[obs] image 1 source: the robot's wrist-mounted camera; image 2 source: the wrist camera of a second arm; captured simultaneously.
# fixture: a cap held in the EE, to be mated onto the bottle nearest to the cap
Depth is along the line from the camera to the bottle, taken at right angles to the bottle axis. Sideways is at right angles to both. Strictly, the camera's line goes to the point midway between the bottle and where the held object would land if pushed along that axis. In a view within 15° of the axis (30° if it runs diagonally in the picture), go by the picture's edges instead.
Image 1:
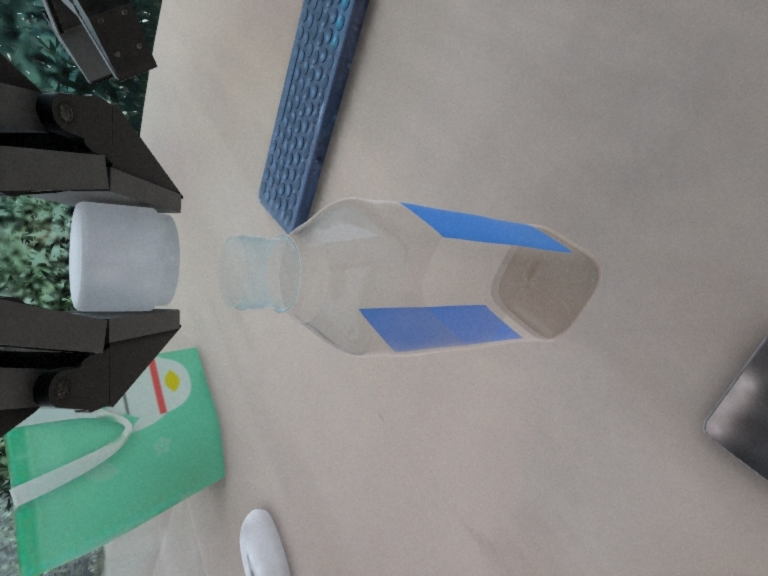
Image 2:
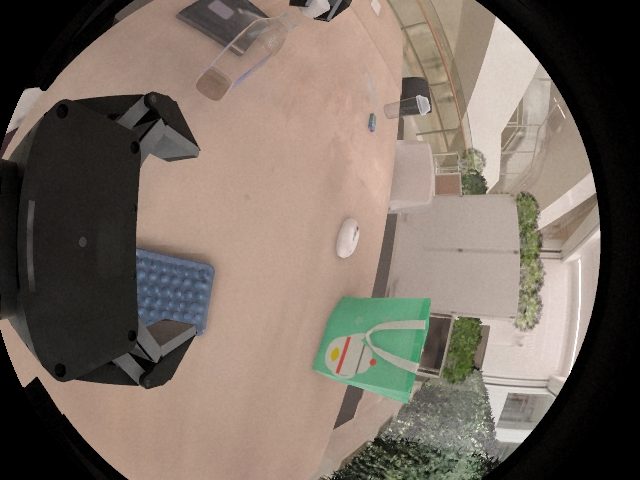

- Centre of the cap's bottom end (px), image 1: [166, 260]
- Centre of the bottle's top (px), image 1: [237, 272]
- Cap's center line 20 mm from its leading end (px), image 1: [93, 256]
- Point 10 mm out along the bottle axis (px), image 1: [208, 271]
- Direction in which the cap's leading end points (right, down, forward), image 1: [0.77, 0.01, 0.64]
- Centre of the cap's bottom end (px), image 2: [305, 9]
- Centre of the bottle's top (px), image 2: [292, 18]
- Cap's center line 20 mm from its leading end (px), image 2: [318, 1]
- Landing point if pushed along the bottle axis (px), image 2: [290, 18]
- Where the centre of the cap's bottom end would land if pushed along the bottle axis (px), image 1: [235, 263]

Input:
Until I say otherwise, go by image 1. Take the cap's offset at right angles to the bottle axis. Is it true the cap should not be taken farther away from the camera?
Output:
Yes

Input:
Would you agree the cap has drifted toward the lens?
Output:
No

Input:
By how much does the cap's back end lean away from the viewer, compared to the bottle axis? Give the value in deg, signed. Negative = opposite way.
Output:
0

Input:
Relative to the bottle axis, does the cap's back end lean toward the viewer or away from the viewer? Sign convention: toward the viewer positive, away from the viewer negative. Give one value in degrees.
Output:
0

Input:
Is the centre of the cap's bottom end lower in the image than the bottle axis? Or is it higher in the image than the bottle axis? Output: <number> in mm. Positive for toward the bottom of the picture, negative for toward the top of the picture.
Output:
-3

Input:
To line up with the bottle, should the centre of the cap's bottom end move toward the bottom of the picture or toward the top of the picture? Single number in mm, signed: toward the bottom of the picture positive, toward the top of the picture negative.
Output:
3
